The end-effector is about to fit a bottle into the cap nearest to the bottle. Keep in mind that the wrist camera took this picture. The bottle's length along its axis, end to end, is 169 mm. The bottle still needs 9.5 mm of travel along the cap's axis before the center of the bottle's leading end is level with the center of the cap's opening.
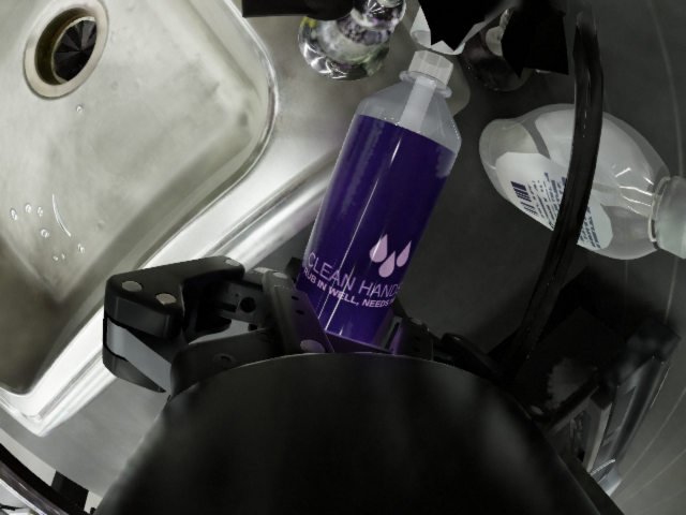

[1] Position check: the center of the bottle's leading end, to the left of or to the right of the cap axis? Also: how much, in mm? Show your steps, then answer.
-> Leading end at (434, 60), cap at (435, 42)
Gap along the axis ≈ 9.5 mm
Pushed straight in, it lands at (441, 42)
Its miss has a component of 5.2 px right
Scale that way ≈ 2.25 px/mm
Offset = 5.2 / 2.25 = 2.3 mm
=> Right, 2.3 mm
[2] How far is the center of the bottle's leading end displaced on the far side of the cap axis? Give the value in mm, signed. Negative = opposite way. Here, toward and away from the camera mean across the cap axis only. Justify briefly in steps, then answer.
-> Leading end at (434, 60), cap at (435, 42)
Gap along the axis ≈ 9.5 mm
Pushed straight in, it lands at (441, 42)
Its miss has a component of 1.4 px to the near side
Scale that way ≈ 0.74 px/mm
Offset = 1.4 / 0.74 = 1.9 mm
=> -1.9
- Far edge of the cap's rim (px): (433, 48)
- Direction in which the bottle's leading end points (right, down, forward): [0.35, -0.88, -0.32]
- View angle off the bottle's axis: 70°
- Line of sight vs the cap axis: 69°
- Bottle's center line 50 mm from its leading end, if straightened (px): (395, 160)
